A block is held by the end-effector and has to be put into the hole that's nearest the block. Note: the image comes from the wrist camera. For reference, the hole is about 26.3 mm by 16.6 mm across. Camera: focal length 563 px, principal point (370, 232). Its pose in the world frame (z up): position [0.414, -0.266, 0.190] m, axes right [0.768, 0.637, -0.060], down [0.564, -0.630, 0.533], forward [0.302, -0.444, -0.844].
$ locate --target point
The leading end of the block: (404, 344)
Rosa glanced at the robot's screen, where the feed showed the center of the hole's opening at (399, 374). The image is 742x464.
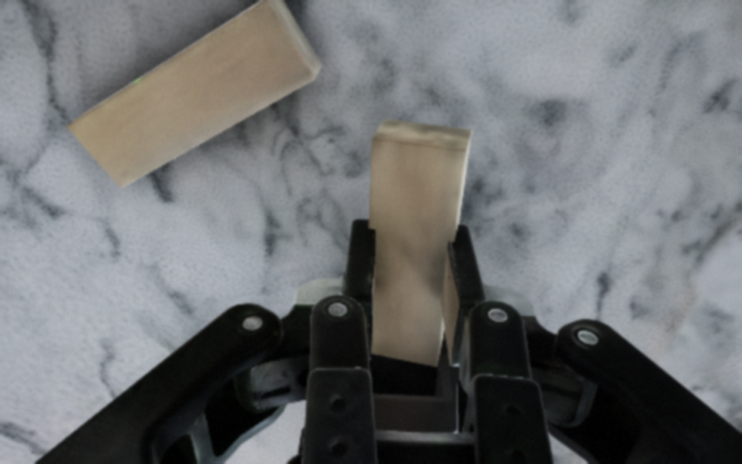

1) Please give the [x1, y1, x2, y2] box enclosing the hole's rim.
[357, 353, 442, 397]

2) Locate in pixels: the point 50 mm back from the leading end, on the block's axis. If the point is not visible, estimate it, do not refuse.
(415, 215)

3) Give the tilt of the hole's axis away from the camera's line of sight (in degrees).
44°

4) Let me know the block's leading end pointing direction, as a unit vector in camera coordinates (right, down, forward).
[-0.03, 0.84, 0.54]

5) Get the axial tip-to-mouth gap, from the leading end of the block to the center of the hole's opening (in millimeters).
3 mm

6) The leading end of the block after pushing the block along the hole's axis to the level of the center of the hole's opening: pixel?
(403, 351)

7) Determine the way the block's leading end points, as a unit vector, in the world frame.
[0.61, -0.79, 0.00]

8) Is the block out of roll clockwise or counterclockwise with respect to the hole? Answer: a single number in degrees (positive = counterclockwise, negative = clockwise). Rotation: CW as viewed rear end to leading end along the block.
-12

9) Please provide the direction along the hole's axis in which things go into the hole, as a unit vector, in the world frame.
[0.62, -0.79, 0.00]

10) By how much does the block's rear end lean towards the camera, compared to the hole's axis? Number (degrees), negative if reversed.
0

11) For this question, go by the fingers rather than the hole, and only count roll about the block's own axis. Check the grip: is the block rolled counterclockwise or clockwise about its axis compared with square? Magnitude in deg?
clockwise, 13°

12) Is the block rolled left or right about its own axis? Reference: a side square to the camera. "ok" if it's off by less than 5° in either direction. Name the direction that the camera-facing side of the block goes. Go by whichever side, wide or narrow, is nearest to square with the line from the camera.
left

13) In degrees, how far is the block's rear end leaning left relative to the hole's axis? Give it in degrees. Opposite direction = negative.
0

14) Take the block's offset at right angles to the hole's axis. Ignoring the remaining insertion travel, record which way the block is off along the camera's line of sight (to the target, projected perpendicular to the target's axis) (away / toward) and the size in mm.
Away, 11 mm

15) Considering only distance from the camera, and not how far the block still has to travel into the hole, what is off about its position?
It is too far from the camera

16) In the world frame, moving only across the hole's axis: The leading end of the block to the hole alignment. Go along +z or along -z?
+z
